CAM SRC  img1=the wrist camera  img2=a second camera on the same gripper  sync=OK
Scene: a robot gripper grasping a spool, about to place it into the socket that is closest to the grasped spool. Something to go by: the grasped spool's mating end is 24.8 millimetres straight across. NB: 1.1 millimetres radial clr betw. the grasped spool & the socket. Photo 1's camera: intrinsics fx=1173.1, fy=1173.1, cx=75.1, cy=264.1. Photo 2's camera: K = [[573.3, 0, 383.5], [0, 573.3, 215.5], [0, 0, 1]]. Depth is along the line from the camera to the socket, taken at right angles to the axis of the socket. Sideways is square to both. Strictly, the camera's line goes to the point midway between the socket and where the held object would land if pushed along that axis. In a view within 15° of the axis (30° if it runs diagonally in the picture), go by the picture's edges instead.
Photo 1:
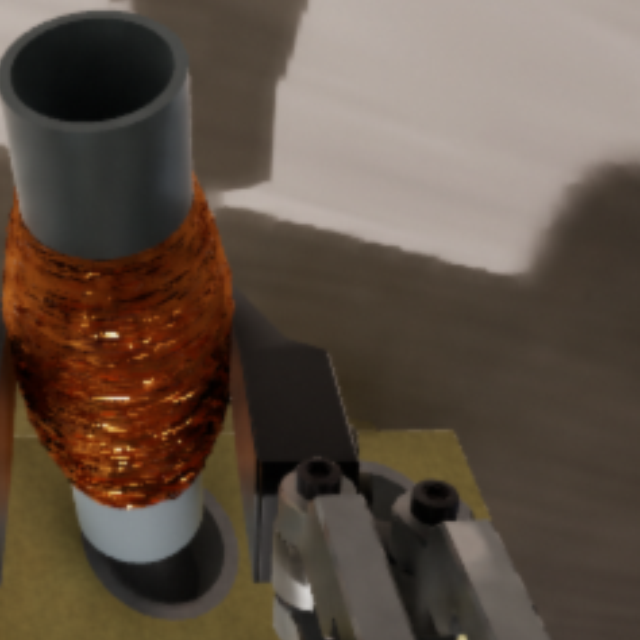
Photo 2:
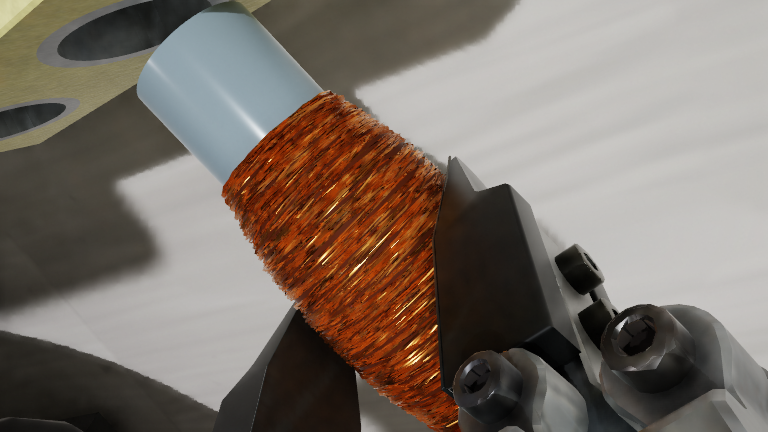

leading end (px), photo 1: (139, 505)
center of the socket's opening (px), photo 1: (160, 539)
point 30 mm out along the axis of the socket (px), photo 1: (216, 466)
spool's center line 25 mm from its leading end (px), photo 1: (132, 433)
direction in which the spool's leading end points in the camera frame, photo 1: [0.09, 0.67, 0.74]
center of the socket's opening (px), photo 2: (138, 30)
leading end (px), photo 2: (194, 54)
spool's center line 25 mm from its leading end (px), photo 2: (290, 156)
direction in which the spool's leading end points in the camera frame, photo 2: [-0.68, -0.73, -0.04]
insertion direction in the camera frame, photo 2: [-0.37, -0.92, -0.15]
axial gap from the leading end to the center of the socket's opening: 7.2 mm
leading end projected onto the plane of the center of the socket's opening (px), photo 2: (177, 15)
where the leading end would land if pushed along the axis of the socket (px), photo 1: (128, 521)
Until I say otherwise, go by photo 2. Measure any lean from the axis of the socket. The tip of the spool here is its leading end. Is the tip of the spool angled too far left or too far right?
Too far left
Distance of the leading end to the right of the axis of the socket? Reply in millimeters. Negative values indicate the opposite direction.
7.2
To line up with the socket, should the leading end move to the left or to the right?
left
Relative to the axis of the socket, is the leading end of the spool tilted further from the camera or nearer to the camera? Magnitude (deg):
11 deg further
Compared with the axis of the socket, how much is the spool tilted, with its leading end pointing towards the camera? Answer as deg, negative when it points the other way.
-11
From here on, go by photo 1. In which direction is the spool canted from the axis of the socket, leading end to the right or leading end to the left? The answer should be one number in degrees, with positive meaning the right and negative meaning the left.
19
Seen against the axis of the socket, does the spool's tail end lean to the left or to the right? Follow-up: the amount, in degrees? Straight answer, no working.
19 deg left
